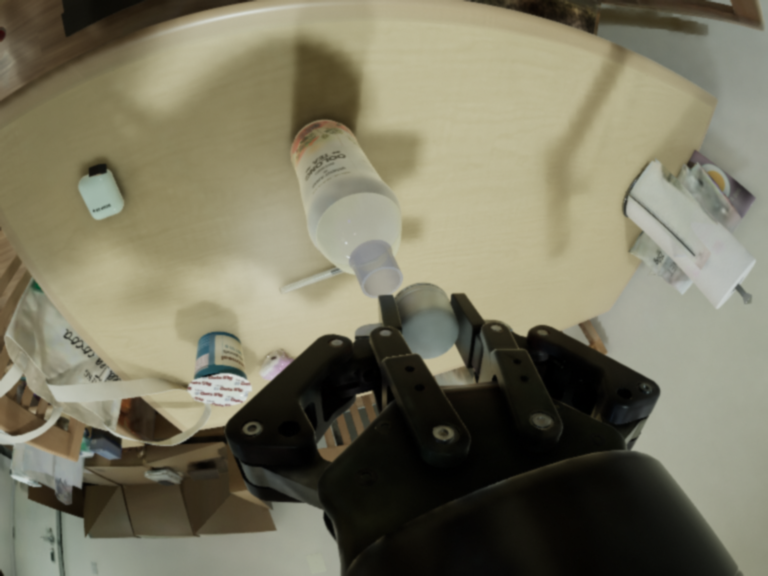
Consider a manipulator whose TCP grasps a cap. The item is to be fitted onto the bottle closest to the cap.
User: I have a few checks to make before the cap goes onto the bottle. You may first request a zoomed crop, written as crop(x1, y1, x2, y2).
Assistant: crop(340, 250, 480, 390)
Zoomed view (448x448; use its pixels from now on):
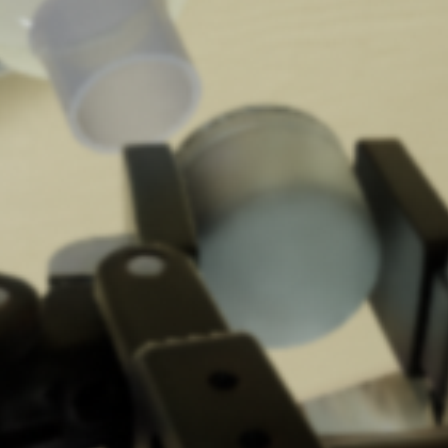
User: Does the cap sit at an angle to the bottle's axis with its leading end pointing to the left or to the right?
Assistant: Right
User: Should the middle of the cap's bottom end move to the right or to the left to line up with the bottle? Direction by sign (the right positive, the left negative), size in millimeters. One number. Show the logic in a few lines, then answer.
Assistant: Leading end at x=255, y=189, bottle at x=136, y=105
Gap along the axis ≈ 26.4 mm
Pushed straight on, it lands at x=199, y=79
Its miss has a component of 68.2 px to the right
Scale that way ≈ 5.65 px/mm
Offset = 68.2 / 5.65 = 12.1 mm
Answer: -12.1
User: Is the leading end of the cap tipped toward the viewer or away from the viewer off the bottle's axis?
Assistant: Away
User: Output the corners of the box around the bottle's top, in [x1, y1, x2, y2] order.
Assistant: [69, 53, 202, 155]
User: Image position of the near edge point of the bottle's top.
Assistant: x=114, y=62
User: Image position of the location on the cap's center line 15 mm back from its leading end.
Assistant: x=271, y=237
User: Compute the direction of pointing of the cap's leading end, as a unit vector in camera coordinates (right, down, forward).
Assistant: [-0.07, -0.43, 0.90]
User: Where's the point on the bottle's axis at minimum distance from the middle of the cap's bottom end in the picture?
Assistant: x=186, y=218
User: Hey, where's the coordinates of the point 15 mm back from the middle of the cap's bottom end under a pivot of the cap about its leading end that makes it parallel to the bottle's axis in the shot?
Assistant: x=291, y=261
